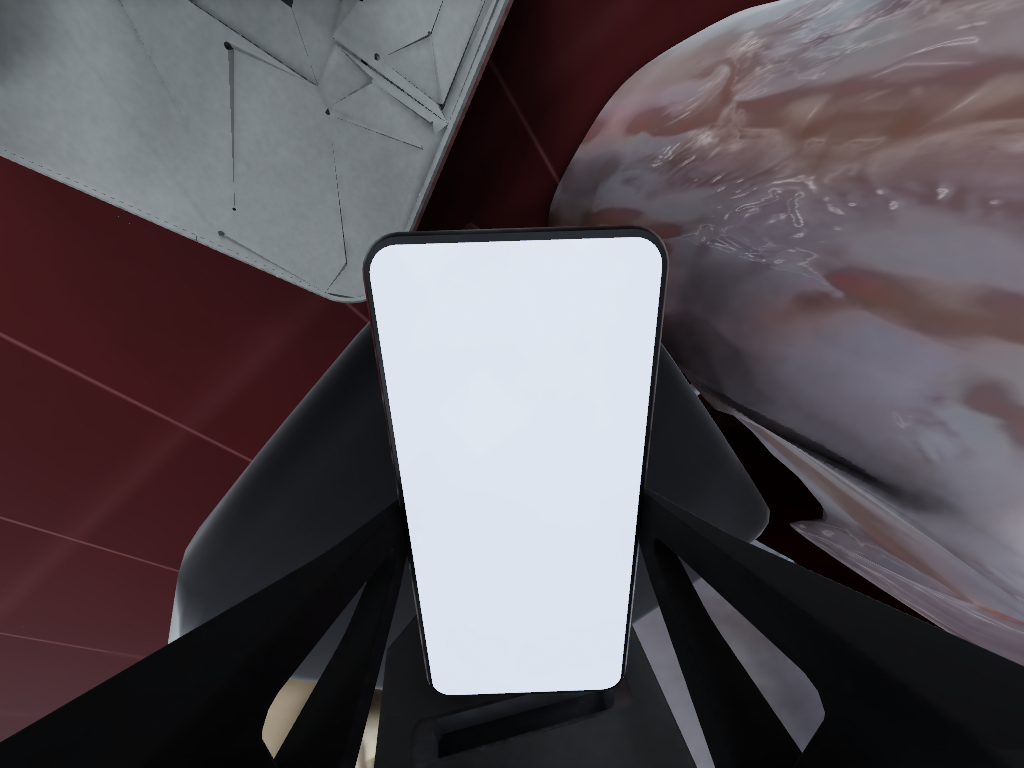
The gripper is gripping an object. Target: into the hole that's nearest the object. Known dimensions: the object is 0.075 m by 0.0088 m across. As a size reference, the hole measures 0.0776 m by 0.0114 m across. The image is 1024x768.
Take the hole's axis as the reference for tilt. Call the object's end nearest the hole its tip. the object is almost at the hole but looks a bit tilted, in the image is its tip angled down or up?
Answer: its tip is angled down.
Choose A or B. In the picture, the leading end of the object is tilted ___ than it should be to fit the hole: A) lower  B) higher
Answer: A
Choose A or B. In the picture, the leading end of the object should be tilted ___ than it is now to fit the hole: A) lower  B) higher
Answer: B
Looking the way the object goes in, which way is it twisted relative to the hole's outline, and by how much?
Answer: Clockwise, 10°
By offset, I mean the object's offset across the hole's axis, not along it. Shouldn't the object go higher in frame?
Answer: No
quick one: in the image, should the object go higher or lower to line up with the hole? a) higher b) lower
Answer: b
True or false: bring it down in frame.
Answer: True
